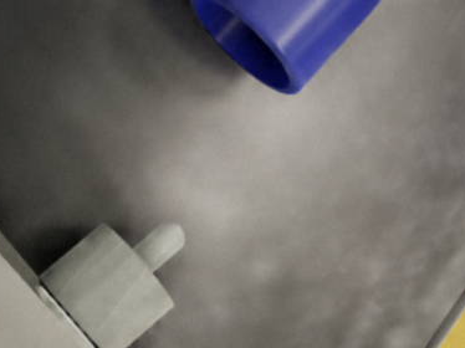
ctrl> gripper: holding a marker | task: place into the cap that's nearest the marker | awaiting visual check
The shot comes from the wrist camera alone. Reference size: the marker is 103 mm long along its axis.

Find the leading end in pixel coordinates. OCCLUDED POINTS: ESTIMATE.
[180, 227]
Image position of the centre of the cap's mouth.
[242, 45]
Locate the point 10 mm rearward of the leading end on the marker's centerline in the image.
[121, 278]
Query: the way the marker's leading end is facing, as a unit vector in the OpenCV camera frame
[0.75, -0.64, 0.15]
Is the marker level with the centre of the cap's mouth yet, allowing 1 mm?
no
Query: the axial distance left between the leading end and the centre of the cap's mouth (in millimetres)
22 mm
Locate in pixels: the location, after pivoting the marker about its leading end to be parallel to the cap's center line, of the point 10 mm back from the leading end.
[128, 285]
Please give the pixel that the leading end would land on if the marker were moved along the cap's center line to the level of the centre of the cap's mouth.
[293, 103]
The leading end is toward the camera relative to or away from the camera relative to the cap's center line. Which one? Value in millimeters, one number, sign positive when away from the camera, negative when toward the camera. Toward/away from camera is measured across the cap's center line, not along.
4
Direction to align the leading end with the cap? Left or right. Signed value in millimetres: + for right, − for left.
-10
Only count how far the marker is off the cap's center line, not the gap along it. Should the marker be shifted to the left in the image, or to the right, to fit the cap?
It should be shifted to the left.
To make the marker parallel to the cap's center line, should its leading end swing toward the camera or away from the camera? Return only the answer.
toward
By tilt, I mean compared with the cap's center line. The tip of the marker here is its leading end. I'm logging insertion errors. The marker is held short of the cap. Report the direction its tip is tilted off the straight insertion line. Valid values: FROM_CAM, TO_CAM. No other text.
FROM_CAM
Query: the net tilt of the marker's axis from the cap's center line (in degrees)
11°
